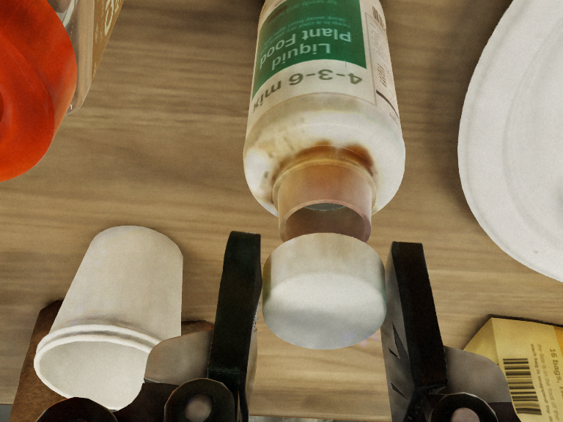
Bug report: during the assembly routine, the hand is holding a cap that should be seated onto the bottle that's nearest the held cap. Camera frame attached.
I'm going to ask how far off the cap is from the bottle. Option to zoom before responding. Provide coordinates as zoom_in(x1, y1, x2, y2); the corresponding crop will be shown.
zoom_in(180, 170, 410, 400)
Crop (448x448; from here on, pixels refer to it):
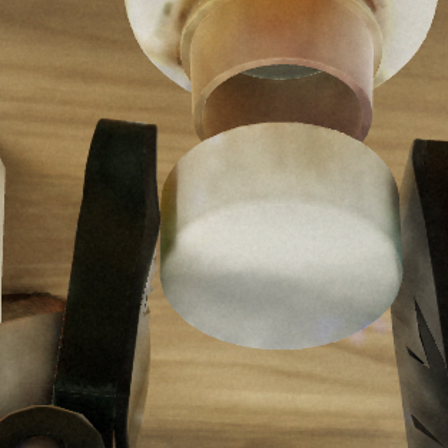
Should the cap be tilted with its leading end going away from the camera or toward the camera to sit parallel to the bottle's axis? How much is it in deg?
3° toward
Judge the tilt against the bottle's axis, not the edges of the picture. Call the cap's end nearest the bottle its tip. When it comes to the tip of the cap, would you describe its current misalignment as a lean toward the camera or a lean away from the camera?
Away
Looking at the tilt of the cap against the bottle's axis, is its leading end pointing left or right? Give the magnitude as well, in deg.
0°
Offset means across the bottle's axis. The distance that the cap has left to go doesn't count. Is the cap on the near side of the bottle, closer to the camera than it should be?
Yes
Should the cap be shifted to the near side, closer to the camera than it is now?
No
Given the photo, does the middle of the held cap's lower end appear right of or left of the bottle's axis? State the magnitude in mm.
0.5 mm left
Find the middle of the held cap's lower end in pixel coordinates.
[279, 201]
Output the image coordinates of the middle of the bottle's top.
[282, 120]
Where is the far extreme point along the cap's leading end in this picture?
[280, 273]
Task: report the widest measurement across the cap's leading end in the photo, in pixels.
237
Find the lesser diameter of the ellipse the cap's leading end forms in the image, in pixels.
154
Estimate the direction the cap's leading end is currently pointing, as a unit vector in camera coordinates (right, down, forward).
[0.03, -0.69, 0.72]
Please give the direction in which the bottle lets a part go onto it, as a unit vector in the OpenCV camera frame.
[0.03, -0.73, 0.68]
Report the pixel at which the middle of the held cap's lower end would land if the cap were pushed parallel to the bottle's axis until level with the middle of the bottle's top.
[277, 111]
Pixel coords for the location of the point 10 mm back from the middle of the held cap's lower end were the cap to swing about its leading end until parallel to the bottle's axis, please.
[280, 274]
